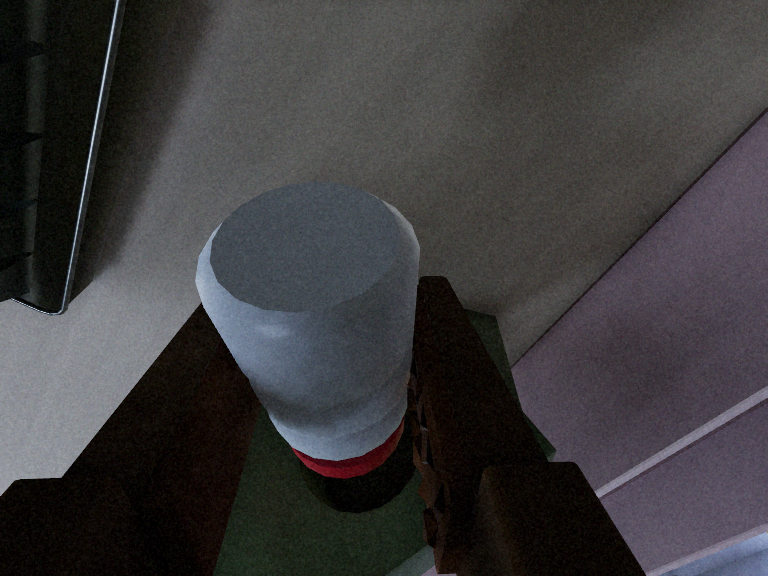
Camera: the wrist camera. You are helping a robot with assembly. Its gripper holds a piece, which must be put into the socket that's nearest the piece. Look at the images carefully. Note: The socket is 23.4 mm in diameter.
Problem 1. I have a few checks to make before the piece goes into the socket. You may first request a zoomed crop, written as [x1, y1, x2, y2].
[40, 110, 470, 540]
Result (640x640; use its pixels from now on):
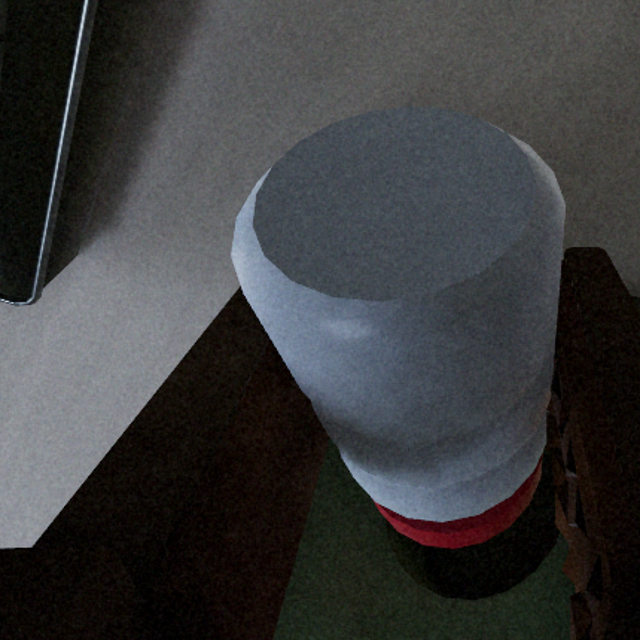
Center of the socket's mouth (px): (474, 492)
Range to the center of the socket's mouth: 7.9 cm
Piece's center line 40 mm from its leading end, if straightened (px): (290, 252)
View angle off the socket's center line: 23°
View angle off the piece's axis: 23°
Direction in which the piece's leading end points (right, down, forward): [0.02, 0.64, 0.76]
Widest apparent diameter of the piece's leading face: 176 px
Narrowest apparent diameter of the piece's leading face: 163 px
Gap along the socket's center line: 4.8 mm
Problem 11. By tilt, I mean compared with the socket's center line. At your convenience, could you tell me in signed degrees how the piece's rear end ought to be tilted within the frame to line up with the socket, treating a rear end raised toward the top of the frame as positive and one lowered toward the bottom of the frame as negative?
-2°
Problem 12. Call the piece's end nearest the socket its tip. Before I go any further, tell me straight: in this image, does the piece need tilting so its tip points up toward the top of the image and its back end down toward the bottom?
Yes
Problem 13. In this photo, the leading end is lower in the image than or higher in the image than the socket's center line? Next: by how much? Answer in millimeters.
Higher, 2.7 mm
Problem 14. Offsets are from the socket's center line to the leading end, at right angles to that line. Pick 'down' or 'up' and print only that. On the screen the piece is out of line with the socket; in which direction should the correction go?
down
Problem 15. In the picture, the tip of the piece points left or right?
left
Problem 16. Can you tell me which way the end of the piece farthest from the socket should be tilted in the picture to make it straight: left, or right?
Left
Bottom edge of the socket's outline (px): (470, 600)
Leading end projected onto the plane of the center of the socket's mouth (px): (467, 471)
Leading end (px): (456, 458)
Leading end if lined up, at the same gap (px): (463, 479)
